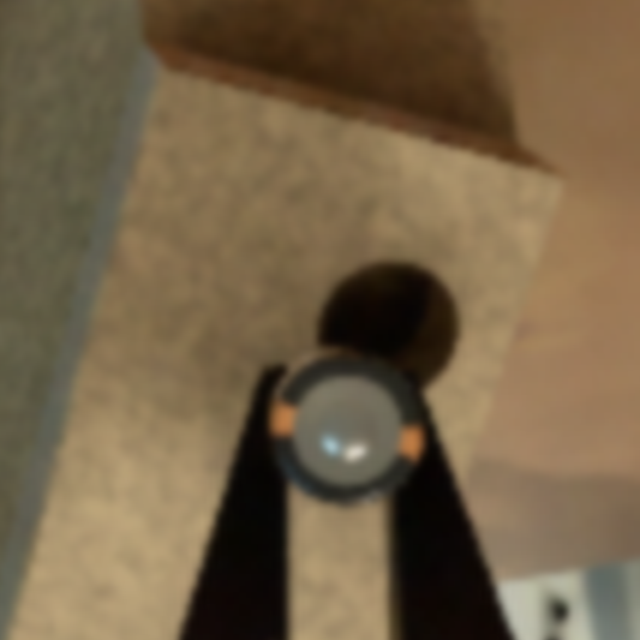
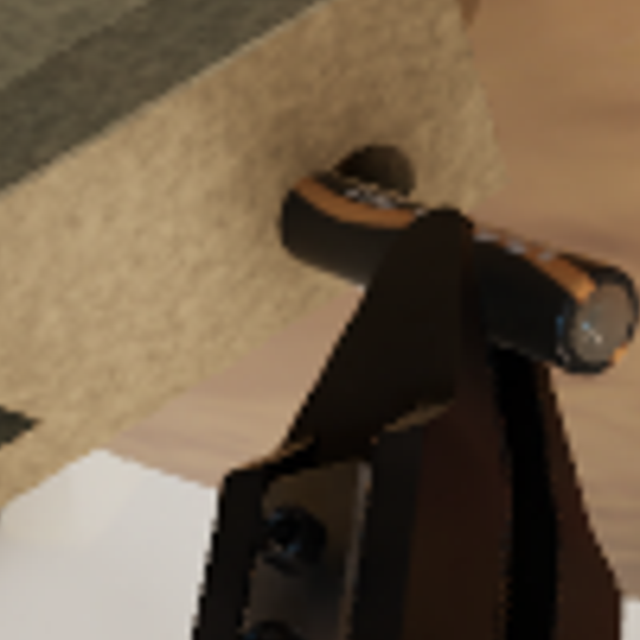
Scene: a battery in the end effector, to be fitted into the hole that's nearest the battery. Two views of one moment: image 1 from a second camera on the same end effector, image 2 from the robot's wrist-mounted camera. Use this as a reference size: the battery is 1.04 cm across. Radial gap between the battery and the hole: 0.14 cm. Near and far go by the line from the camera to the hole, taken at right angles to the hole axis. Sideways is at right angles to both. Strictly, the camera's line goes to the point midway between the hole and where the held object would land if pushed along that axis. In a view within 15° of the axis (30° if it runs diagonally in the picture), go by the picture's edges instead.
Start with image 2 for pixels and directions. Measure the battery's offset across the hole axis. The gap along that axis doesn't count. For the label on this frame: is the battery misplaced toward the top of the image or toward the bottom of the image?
Bottom
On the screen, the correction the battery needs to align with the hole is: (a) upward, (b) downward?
(a) upward
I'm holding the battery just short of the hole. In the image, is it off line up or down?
down
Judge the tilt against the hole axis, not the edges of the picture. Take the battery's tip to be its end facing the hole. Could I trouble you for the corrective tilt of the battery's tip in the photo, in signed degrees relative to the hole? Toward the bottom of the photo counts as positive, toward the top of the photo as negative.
-15°
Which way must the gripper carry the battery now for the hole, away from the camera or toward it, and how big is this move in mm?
Away from the camera, 6 mm.
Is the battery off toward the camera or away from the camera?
toward the camera
